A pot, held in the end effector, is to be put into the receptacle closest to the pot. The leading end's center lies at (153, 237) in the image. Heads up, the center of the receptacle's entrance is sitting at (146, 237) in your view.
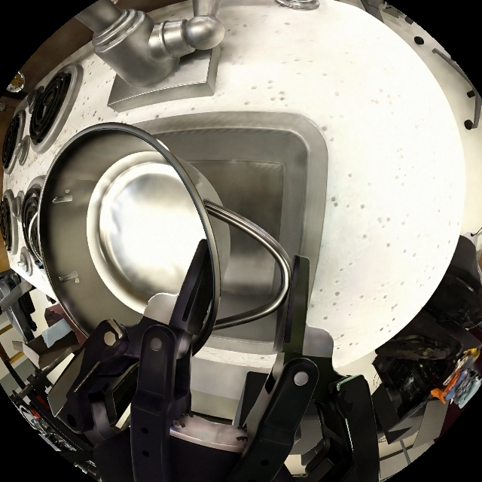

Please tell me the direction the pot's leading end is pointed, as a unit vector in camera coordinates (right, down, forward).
[0.12, -0.23, 0.97]
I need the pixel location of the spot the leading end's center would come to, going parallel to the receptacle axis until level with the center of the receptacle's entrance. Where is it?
(155, 236)
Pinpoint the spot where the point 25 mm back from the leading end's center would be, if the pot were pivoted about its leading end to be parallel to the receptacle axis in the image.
(132, 244)
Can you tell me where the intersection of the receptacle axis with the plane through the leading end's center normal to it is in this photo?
(143, 238)
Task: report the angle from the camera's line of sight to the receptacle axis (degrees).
37
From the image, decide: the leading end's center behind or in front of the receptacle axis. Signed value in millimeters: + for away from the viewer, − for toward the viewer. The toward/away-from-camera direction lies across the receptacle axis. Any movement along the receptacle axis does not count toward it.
-9
